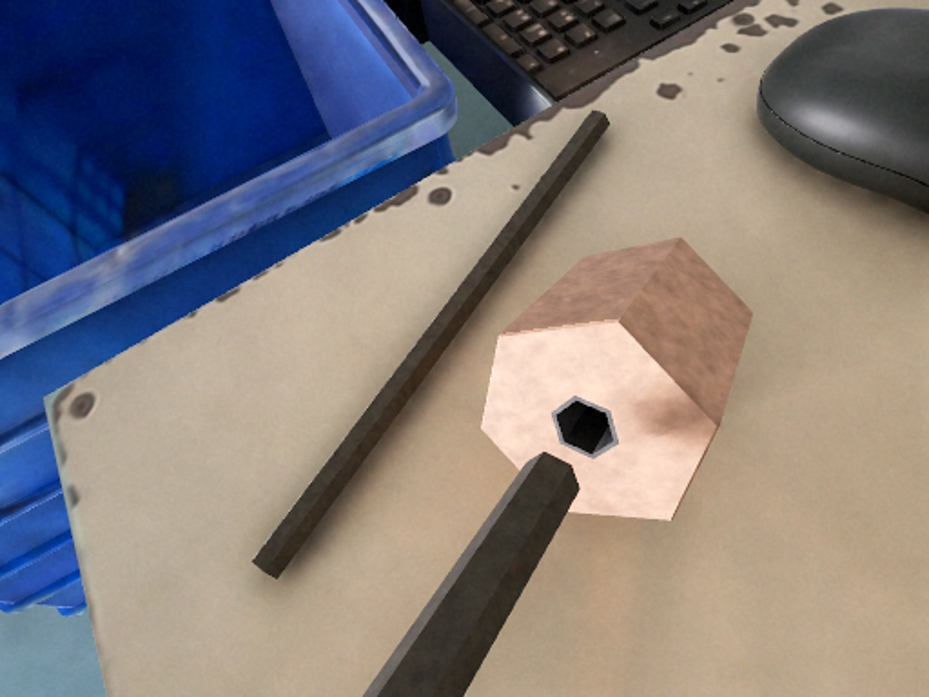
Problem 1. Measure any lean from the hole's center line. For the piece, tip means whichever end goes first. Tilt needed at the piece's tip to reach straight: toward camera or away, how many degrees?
Away, 5°
